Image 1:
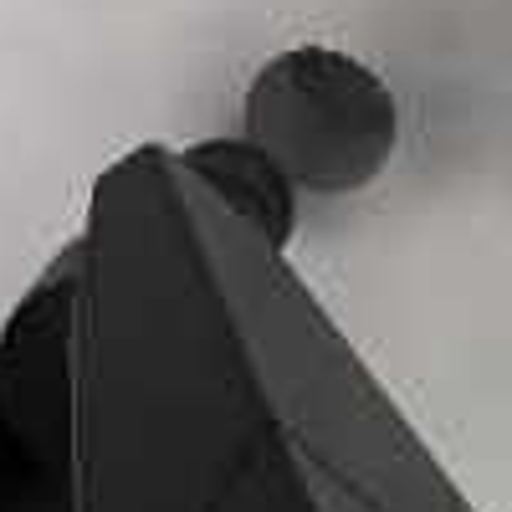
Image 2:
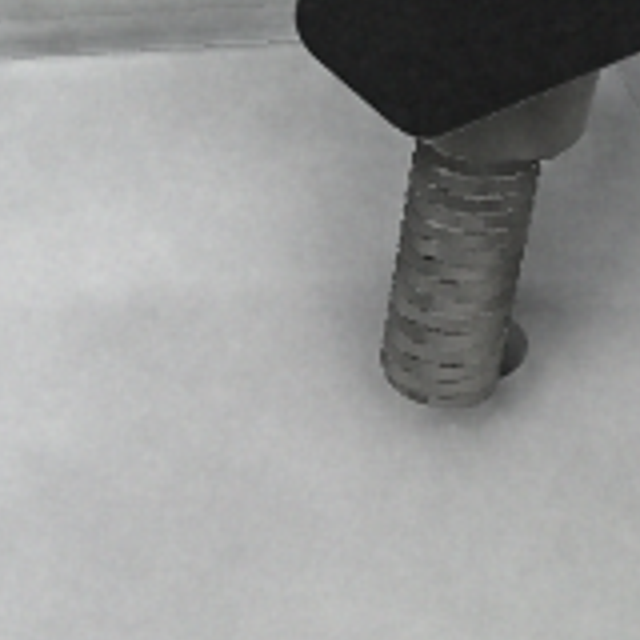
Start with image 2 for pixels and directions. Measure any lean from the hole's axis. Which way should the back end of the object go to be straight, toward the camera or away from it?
Toward the camera, by 6.2°.
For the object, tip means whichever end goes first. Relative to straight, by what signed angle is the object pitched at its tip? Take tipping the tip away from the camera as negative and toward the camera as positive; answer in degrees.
+6.2°
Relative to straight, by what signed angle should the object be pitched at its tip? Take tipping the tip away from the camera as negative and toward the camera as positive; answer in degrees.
-6.2°
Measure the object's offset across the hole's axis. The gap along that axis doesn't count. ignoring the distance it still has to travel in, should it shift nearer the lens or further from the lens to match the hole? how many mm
further from the lens, 6.7 mm
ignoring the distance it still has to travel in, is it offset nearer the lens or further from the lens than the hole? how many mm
nearer the lens, 6.7 mm
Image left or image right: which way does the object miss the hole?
Image left
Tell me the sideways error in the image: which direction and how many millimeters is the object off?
Left, 1.4 mm
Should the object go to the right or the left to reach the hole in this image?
The right
